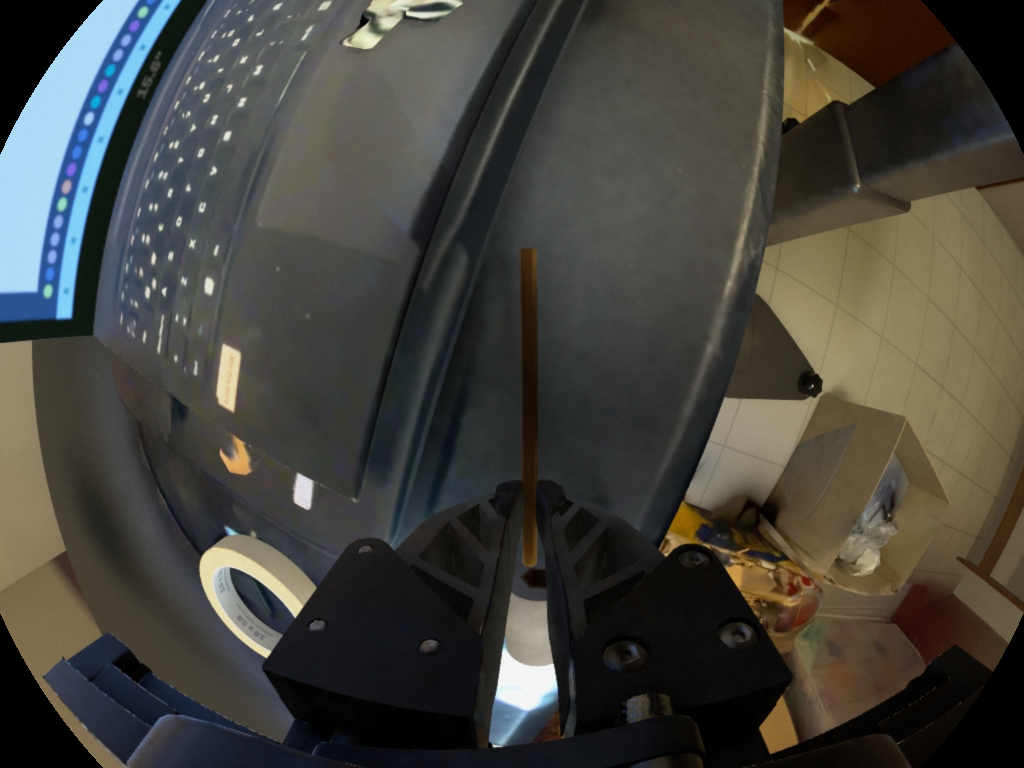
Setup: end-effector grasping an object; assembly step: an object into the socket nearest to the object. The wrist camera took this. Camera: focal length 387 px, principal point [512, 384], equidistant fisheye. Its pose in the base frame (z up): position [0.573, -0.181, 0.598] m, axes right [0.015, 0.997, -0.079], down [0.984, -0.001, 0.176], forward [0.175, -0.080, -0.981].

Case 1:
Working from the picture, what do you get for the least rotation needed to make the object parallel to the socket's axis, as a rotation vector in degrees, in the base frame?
[0, 0, 0]
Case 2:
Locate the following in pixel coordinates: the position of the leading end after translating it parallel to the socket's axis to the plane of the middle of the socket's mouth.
[529, 581]
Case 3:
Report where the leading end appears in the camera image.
[529, 562]
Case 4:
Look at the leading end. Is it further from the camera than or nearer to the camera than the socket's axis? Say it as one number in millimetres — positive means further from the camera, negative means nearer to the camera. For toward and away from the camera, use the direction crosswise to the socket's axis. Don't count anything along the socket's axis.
-1.7
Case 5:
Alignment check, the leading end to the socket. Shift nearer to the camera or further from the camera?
Further
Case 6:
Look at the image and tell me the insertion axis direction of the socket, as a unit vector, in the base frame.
[1.00, 0.00, 0.00]
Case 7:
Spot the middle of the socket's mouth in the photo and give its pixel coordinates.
[539, 578]
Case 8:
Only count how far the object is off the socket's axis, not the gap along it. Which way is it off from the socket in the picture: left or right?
Left
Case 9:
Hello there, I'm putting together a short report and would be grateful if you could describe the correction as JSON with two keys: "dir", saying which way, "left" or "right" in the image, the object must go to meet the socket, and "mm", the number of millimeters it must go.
{"dir": "right", "mm": 3.4}
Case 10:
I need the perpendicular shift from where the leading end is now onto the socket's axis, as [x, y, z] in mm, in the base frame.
[0.0, 3.4, -1.8]
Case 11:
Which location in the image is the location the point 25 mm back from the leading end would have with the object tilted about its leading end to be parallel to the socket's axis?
[530, 498]
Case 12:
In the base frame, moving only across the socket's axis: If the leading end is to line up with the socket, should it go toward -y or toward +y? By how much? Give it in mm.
3.4 mm +y
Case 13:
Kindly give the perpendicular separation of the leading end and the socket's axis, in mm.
3.8
